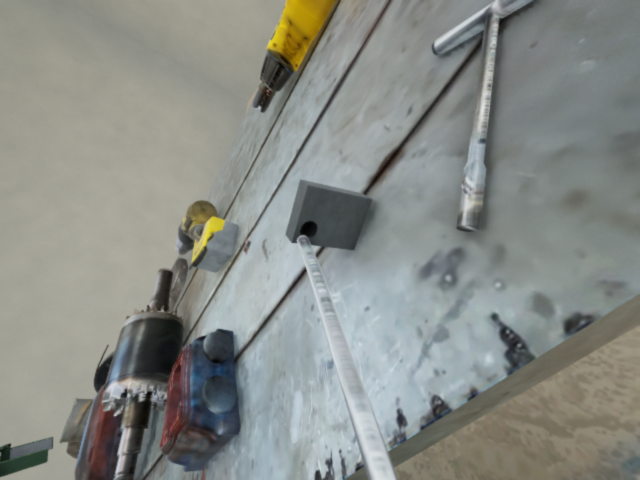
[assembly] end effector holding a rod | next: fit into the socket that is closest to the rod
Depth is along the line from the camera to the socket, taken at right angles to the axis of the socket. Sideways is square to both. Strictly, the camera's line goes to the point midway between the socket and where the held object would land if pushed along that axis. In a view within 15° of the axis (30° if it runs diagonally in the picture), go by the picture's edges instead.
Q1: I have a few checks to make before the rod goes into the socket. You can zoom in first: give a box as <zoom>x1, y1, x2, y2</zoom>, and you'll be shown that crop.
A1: <zoom>240, 190, 340, 290</zoom>
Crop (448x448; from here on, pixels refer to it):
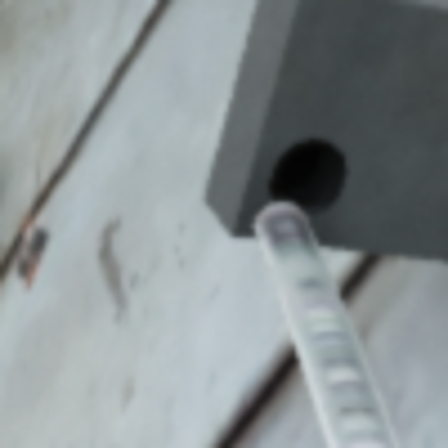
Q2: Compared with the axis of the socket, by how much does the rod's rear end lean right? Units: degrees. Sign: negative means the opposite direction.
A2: -10
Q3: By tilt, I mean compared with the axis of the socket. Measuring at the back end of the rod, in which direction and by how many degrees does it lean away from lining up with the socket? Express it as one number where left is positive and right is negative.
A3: +10°
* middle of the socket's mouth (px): (308,179)
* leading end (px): (280,224)
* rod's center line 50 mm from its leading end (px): (328,383)
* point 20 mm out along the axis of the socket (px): (349,224)
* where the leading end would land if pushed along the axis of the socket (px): (273,215)
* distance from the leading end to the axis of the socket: 9 mm
